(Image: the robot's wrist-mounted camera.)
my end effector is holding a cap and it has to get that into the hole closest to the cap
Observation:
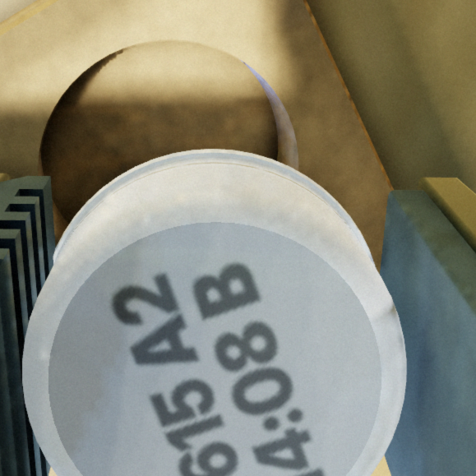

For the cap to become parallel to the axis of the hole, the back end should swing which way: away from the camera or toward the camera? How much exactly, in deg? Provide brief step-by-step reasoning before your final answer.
Leading end at (212, 315)
10 mm back along its center line: (213, 347)
If it were straight, that would be at (230, 363)
The difference has a component of 20.1 px toward the camera
At about 10.21 px/mm, that's 20.1 / 10.21 = 2.0 mm
Its back end leans asin(2.0 / 10) = 12° that way, so its leading end points away from the camera
Final answer: Away, 12°

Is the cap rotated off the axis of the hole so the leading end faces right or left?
Right

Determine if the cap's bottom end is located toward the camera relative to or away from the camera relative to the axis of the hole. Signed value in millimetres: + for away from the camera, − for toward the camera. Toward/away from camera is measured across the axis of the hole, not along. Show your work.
Leading end at (212, 315), hole at (171, 175)
Gap along the axis ≈ 29.5 mm
Pushed straight in, it lands at (177, 221)
Its miss has a component of 44.4 px away from the camera
Scale that way ≈ 7.56 px/mm
Offset = 44.4 / 7.56 = 5.9 mm
Final answer: +5.9

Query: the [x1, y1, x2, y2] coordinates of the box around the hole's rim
[38, 39, 298, 295]

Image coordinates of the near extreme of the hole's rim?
(121, 48)

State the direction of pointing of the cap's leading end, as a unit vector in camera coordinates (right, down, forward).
[-0.02, -0.26, 0.97]

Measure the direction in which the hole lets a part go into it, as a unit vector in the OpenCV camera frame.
[-0.16, -0.40, 0.90]

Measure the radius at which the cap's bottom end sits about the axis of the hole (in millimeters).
6.1 mm
